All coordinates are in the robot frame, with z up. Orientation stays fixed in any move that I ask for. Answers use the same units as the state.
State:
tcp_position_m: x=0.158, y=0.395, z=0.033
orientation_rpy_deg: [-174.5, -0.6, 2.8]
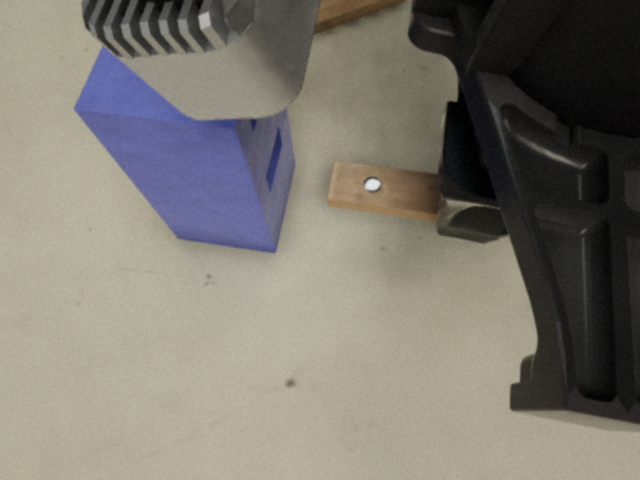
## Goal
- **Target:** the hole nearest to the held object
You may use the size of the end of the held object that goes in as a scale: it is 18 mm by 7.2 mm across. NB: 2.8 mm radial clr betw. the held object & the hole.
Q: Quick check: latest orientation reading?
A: [-174.5, -0.6, 2.8]
